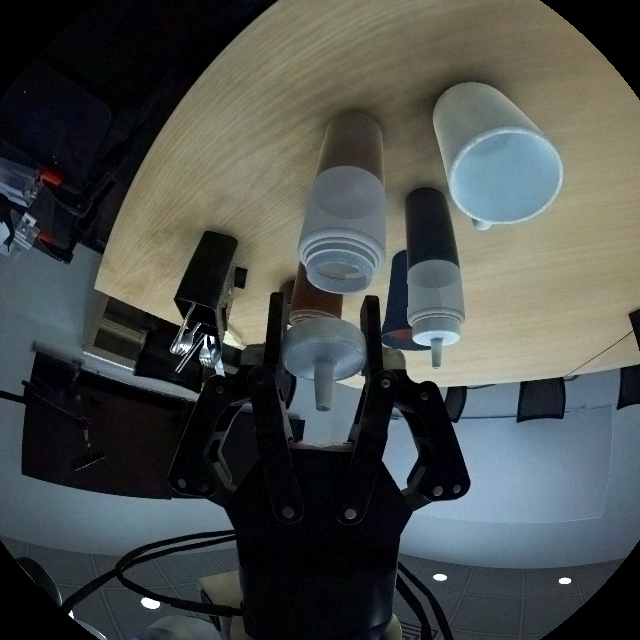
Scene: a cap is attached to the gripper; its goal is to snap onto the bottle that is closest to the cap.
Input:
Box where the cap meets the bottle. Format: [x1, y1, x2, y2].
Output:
[210, 180, 450, 420]
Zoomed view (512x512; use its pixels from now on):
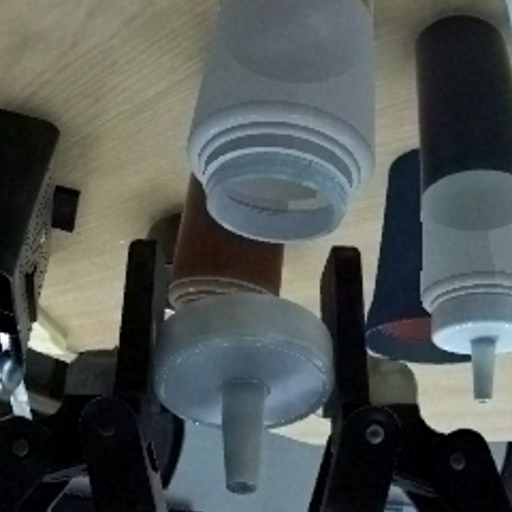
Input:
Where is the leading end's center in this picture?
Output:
(243, 350)
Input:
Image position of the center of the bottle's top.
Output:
(274, 212)
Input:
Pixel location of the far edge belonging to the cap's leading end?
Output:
(241, 396)
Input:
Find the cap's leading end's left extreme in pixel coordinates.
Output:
(155, 346)
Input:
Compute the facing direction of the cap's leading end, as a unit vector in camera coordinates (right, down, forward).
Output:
[0.01, -0.75, 0.66]
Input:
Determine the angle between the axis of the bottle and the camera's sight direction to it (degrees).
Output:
60°
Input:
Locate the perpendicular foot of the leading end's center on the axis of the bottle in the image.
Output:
(257, 349)
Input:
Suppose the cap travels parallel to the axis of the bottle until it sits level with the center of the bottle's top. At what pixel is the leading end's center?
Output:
(261, 215)
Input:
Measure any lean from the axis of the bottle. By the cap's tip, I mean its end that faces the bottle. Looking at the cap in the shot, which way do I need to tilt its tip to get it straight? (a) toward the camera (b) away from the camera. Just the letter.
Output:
a
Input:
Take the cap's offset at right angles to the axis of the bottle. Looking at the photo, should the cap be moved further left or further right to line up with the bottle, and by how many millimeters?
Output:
Further right, 3.2 mm
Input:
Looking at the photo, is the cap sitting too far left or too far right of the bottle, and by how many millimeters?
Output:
Too far left, 3.2 mm
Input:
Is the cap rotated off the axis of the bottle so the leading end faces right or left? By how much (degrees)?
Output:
Left, 6°
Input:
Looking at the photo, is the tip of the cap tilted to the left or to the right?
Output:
To the left.
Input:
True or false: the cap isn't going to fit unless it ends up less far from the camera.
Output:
True
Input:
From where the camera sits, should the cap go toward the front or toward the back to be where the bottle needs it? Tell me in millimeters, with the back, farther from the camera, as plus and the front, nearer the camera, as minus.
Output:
-2.4 mm
